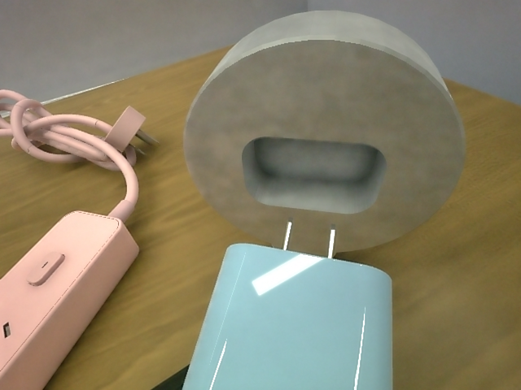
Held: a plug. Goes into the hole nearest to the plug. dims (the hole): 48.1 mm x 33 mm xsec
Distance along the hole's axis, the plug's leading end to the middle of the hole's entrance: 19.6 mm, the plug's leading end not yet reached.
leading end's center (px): (311, 222)
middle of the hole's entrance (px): (309, 178)
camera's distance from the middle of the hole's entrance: 10.5 cm
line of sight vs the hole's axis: 42.5 degrees
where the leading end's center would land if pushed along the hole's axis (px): (316, 179)
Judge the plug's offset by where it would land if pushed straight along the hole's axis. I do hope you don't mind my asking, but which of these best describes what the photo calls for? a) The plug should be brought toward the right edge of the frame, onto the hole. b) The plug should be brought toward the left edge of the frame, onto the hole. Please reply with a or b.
b
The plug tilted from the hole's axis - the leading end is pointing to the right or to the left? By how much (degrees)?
2.6 degrees right
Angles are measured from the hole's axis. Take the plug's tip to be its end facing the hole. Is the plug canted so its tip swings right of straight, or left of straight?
Right
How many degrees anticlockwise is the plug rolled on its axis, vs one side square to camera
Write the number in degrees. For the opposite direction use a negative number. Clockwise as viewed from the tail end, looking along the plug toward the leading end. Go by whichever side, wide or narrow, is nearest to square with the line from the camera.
1.0
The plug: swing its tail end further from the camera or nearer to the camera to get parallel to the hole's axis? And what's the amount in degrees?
10.3 degrees nearer
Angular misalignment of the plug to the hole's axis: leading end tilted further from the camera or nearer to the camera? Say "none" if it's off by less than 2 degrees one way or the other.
nearer
